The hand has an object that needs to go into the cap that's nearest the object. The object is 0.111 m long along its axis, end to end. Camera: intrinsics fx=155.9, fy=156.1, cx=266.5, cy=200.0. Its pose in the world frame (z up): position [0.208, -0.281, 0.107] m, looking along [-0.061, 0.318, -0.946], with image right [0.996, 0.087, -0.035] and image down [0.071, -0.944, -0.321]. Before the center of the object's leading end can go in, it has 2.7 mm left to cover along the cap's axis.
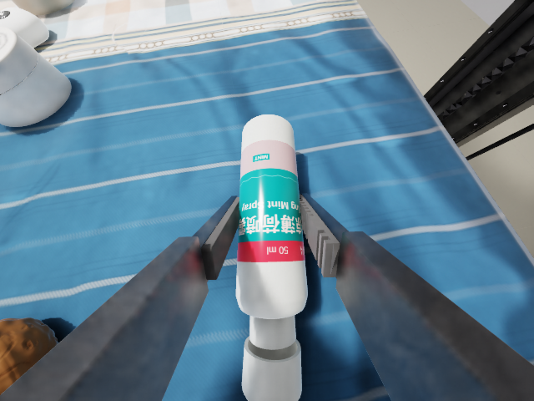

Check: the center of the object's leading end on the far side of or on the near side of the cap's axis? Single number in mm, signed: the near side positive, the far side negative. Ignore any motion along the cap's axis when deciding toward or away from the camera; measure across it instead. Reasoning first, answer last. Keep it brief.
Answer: Leading end at (272, 336), cap at (272, 343)
Gap along the axis ≈ 2.7 mm
Pushed straight in, it lands at (272, 343)
Its miss has a component of 0.1 px to the far side
Scale that way ≈ 1.26 px/mm
Offset = 0.1 / 1.26 = 0.1 mm
=> -0.1
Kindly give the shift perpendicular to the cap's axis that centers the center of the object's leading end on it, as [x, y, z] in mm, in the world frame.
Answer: [-0.1, 0.0, 0.1]
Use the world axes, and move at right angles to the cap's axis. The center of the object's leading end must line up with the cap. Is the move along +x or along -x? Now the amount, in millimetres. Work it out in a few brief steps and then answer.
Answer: Move right ≈ -0.1 mm, along [1.00, 0.05, 0.01]
Move to the far side ≈ -0.1 mm, along [0.01, 0.01, -1.00]
x: -0.1 × 1.0 + -0.1 × 0.01 = -0.1 mm
=> -x, 0.1 mm
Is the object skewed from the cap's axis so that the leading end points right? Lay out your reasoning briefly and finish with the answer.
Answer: Leading end at (272, 336)
50 mm back along its center line: (270, 224)
If it were straight, that would be at (274, 224)
The difference has a component of 4.9 px left
At about 1.83 px/mm, that's 4.9 / 1.83 = 2.7 mm
Its tail end leans asin(2.7 / 50) = 3° that way, so its leading end points right
=> Yes
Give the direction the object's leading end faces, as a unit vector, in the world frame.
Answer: [0.10, -0.99, -0.01]
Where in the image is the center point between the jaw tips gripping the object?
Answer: (269, 204)
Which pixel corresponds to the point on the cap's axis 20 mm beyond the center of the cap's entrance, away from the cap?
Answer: (273, 292)
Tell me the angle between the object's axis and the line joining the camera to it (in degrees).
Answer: 67°
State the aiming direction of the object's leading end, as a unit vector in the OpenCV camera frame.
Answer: [0.02, 0.95, -0.32]
